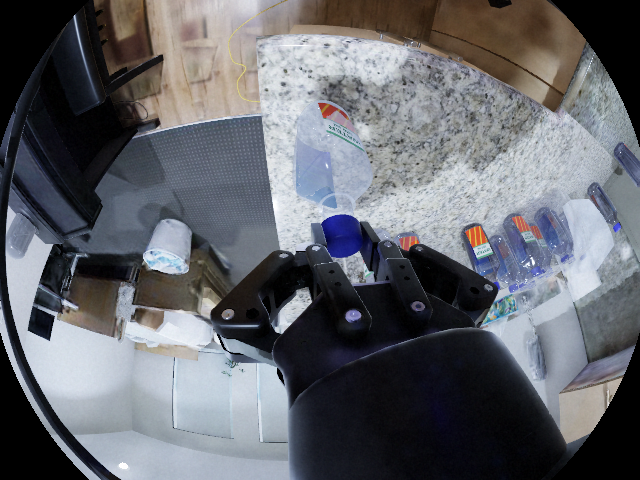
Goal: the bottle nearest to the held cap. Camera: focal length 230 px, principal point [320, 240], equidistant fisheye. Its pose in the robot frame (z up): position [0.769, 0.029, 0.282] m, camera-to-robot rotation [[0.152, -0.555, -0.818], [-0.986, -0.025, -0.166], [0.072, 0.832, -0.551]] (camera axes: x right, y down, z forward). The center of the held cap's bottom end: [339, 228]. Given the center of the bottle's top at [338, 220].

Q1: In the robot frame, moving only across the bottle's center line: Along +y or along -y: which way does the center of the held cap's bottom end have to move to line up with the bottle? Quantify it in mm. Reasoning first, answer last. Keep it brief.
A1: Move right ≈ 0.2 mm, along [0.31, -0.95, 0.00]
Move farther from the camera ≈ 2.0 mm, along [-0.95, -0.31, 0.00]
y: 0.2 × -0.95 + 2.0 × -0.31 = -0.8 mm
Answer: -y, 0.8 mm

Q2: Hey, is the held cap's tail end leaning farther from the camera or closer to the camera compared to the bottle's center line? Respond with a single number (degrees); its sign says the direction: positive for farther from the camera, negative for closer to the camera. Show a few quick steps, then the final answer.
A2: If it were straight, the held cap would be seen about 54° from end-on
It's seen about 51° from end-on
Its tail end leans 54 - 51 = 3° closer to the camera, so its leading end points farther from the camera
Answer: -3

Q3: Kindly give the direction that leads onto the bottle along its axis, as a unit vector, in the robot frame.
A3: [0.00, 0.00, -1.00]

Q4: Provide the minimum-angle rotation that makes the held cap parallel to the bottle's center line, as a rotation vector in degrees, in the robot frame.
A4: [0, -4, 0]

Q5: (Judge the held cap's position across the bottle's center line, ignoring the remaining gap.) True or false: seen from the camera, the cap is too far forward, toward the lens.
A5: True

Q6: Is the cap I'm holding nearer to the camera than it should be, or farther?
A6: It's nearer than it should be.
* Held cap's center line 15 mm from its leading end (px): [342, 244]
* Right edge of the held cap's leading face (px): [359, 224]
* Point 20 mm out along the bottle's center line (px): [341, 242]
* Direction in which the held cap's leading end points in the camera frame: [-0.08, -0.79, 0.60]
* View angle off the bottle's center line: 52°
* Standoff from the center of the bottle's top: 8.2 mm
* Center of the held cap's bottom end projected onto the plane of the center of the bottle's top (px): [338, 219]
